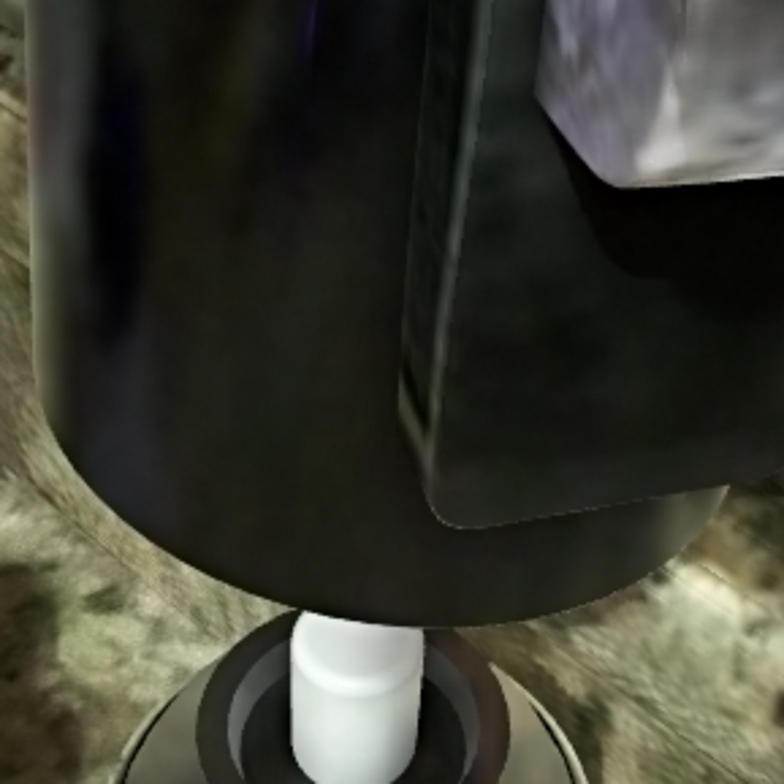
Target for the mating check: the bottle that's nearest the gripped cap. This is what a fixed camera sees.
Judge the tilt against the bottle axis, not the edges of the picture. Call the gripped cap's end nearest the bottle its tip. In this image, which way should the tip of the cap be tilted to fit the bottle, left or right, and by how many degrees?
Right, 5 degrees
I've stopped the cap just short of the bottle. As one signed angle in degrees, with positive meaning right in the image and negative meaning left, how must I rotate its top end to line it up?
-5°
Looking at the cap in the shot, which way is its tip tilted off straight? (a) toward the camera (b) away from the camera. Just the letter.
a
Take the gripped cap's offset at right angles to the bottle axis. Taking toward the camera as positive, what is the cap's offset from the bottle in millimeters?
1.8 mm
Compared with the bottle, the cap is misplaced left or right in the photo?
Right
